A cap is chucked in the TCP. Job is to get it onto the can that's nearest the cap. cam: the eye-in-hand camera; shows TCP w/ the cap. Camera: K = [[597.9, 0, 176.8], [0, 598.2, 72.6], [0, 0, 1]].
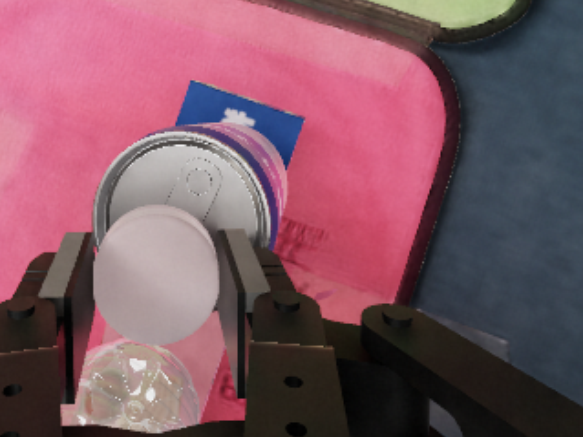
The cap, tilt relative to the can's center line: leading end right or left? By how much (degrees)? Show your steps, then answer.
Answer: Leading end at (157, 264)
10 mm back along its center line: (156, 275)
If it were straight, that would be at (147, 274)
The difference has a component of 8.5 px right
At about 3.78 px/mm, that's 8.5 / 3.78 = 2.2 mm
Its back end leans asin(2.2 / 10) = 13° that way, so its leading end points left
So: 13 degrees left
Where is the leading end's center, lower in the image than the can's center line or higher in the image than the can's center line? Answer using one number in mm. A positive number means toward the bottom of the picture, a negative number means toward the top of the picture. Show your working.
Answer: Leading end at (157, 264), can at (179, 221)
Gap along the axis ≈ 6.7 mm
Pushed straight on, it lands at (163, 258)
Its miss has a component of 38.1 px toward the bottom of the picture
Scale that way ≈ 3.59 px/mm
Offset = 38.1 / 3.59 = 10.6 mm
So: 10.6
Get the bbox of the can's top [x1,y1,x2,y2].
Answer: [107, 144, 256, 299]
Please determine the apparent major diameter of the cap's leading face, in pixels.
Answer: 121
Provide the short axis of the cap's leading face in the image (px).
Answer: 119
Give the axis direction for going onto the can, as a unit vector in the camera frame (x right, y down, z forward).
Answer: [0.22, 0.07, 0.97]
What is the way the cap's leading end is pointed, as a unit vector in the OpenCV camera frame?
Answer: [-0.01, 0.05, 1.00]
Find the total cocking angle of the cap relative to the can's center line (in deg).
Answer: 13
